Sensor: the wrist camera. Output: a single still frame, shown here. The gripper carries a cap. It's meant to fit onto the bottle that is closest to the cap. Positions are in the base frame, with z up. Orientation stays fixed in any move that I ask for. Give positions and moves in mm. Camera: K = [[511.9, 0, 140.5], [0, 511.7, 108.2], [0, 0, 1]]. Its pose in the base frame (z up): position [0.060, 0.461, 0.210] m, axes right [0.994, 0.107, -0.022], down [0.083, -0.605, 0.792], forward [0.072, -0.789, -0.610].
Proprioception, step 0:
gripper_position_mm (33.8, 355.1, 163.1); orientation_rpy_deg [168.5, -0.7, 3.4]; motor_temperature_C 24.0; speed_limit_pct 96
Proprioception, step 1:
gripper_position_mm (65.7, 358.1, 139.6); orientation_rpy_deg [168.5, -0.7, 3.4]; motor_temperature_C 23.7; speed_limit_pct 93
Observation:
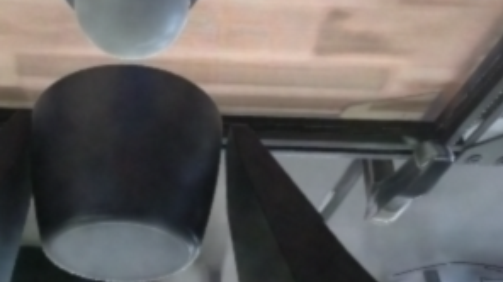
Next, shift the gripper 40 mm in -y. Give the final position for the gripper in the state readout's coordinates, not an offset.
(65.7, 318.1, 139.6)

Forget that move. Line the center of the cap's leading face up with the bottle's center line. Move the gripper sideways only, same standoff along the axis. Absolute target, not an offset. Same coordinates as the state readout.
(65.5, 358.3, 139.6)
